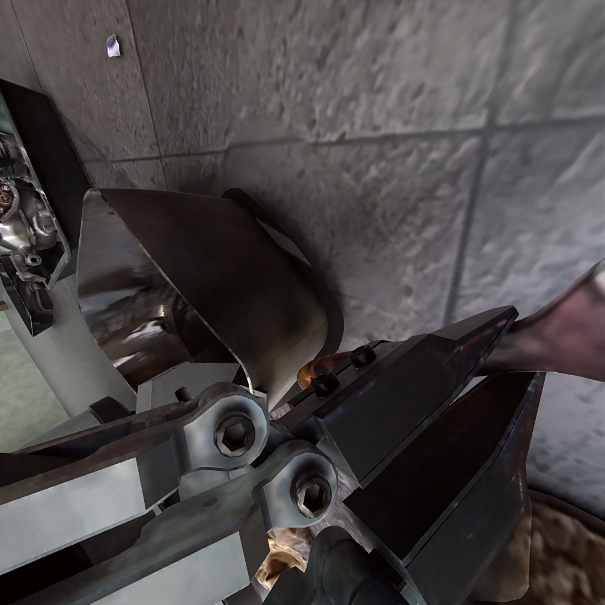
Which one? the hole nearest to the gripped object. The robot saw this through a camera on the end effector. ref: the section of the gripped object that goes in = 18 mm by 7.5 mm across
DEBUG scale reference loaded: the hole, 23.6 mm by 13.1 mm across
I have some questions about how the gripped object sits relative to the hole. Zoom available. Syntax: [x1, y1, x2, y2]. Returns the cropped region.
[80, 280, 350, 550]
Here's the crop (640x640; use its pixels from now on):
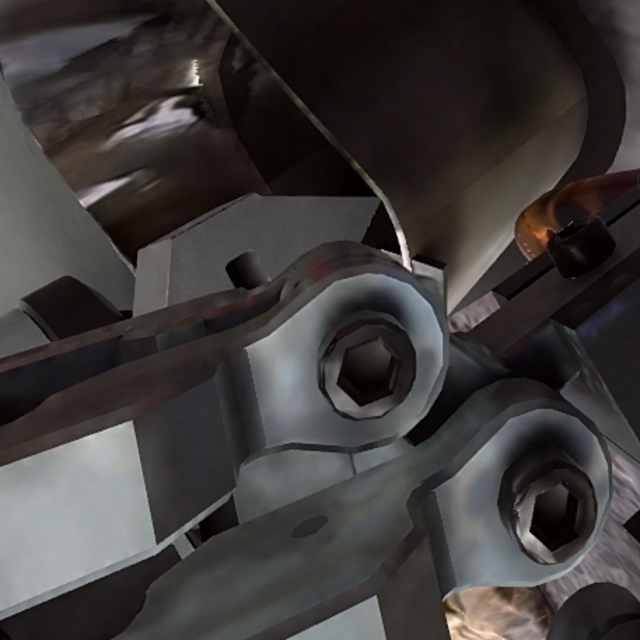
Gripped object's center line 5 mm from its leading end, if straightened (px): (544, 236)
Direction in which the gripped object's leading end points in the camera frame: [-0.54, 0.30, 0.78]

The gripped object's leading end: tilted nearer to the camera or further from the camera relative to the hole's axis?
Further

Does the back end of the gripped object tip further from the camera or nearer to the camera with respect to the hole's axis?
Nearer
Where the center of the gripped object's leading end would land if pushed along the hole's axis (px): (244, 284)
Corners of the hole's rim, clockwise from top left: (222, 265), (253, 246), (281, 298), (252, 318)
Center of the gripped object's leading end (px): (528, 238)
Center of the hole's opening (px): (252, 282)
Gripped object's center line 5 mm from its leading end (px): (541, 236)

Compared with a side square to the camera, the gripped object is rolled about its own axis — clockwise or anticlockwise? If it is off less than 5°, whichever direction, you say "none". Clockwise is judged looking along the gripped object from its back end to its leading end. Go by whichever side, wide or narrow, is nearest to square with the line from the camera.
Anticlockwise
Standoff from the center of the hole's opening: 173 mm

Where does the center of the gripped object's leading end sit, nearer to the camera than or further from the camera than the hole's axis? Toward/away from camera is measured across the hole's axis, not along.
Nearer

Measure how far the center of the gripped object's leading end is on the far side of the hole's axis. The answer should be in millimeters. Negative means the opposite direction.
-3
